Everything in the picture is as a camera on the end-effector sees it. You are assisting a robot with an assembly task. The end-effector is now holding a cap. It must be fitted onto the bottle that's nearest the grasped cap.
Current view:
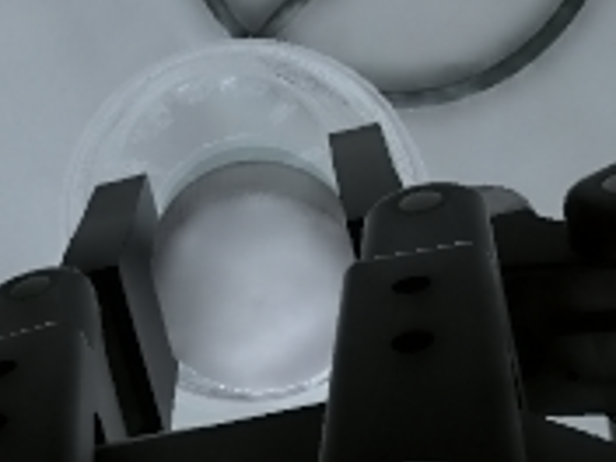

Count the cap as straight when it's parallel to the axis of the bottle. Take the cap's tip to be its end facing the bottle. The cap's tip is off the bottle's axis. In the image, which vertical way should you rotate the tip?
Down
